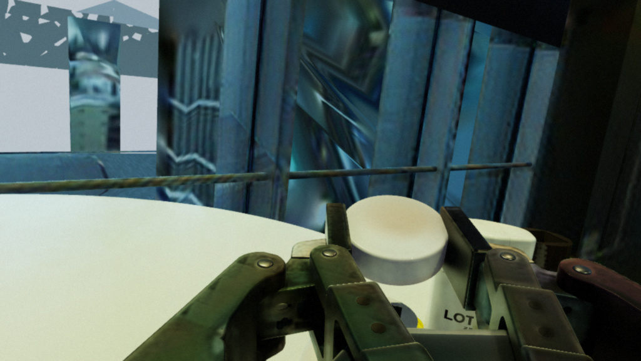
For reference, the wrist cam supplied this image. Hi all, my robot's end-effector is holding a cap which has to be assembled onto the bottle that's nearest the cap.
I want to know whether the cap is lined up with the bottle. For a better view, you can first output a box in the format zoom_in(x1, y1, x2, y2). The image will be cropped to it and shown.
zoom_in(300, 171, 490, 361)
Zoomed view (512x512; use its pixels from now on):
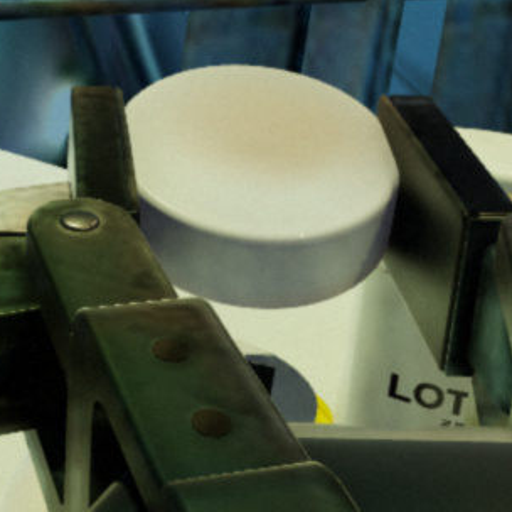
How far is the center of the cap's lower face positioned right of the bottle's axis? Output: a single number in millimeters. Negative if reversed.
3
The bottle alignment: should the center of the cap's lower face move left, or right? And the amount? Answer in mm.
left, 3 mm
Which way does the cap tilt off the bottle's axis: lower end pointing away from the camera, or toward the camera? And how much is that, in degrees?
away, 21°
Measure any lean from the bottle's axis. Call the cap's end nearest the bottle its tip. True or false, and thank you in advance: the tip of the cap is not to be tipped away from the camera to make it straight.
True
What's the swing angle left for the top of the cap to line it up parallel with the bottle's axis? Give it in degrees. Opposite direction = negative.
-1
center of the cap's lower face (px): (246, 209)
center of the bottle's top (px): (199, 382)
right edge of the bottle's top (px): (318, 404)
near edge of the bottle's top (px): (190, 444)
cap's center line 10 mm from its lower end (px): (253, 154)
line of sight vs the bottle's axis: 62°
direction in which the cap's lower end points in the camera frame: [-0.01, 0.85, 0.53]
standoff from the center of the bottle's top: 28 mm
